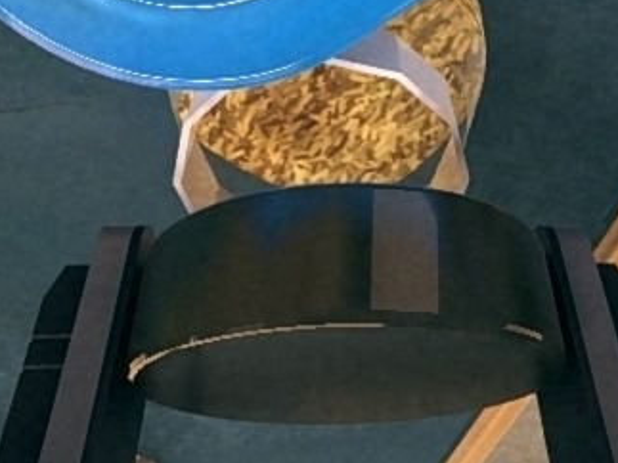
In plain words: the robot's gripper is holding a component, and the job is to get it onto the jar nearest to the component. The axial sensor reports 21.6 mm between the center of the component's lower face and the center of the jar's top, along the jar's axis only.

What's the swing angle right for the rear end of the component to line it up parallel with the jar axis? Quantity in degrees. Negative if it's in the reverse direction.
-1

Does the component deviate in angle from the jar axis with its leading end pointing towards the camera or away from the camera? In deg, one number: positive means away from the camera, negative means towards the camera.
-20

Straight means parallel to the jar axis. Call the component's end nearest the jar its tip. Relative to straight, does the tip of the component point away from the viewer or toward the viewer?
toward

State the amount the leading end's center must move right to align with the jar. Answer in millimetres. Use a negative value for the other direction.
-5

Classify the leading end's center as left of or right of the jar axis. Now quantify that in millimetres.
right, 5 mm
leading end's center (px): (346, 269)
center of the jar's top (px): (322, 181)
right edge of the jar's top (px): (467, 183)
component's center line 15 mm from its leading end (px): (347, 368)
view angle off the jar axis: 42°
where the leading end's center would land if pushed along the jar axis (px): (346, 179)
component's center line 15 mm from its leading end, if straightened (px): (346, 352)
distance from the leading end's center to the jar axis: 5 mm
